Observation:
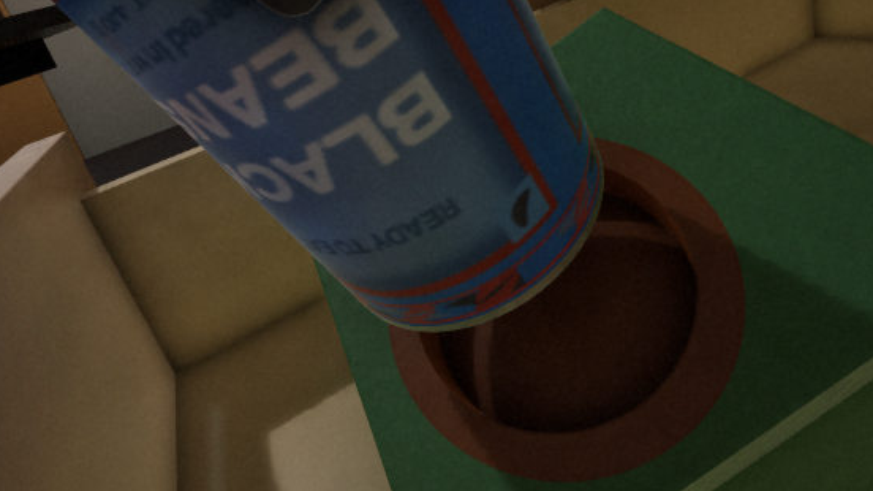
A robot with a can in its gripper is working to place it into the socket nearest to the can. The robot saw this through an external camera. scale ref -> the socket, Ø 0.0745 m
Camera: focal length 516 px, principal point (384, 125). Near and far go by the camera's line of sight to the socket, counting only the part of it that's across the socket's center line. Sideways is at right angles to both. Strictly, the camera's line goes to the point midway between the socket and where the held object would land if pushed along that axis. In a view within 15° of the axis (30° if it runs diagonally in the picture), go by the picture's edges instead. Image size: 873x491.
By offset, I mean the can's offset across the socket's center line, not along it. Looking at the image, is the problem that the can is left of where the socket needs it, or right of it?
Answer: It's left of it.

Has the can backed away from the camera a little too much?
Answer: Yes

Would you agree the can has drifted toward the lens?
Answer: No

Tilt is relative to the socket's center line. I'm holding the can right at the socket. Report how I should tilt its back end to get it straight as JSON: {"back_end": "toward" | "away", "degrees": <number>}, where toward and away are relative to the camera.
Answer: {"back_end": "toward", "degrees": 10}
